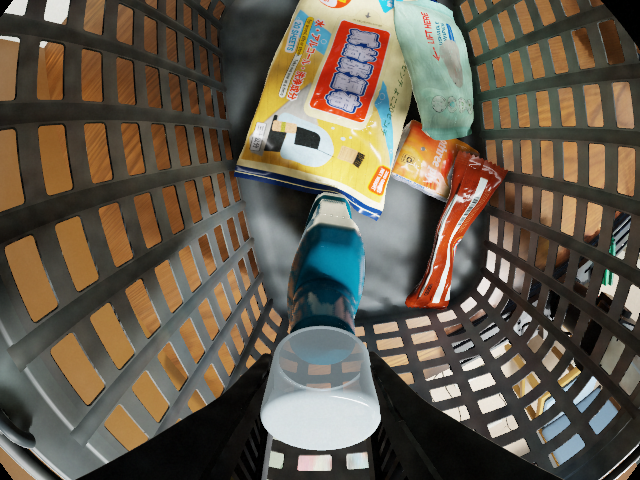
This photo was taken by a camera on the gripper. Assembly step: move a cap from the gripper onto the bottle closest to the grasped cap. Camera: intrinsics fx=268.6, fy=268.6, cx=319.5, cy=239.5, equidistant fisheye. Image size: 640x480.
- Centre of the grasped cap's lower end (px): [321, 361]
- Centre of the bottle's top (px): [322, 343]
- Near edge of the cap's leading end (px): [323, 324]
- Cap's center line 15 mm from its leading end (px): [320, 395]
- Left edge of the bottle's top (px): [288, 341]
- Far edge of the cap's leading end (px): [320, 391]
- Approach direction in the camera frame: [0.04, -0.32, 0.95]

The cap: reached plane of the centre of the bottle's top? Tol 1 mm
No
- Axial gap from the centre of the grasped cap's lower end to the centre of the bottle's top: 11.7 mm
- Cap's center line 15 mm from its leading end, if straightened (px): [320, 394]
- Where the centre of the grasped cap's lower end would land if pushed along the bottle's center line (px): [322, 340]

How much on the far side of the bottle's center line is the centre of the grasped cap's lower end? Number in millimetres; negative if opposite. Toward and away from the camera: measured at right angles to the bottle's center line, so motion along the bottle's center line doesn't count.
-1.5

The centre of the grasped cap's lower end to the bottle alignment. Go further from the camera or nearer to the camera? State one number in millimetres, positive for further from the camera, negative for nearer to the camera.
1.5

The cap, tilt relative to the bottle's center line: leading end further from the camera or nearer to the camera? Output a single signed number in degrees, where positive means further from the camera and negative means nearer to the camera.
0

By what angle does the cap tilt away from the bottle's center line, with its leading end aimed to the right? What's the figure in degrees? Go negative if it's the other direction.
-1
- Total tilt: 1 degree
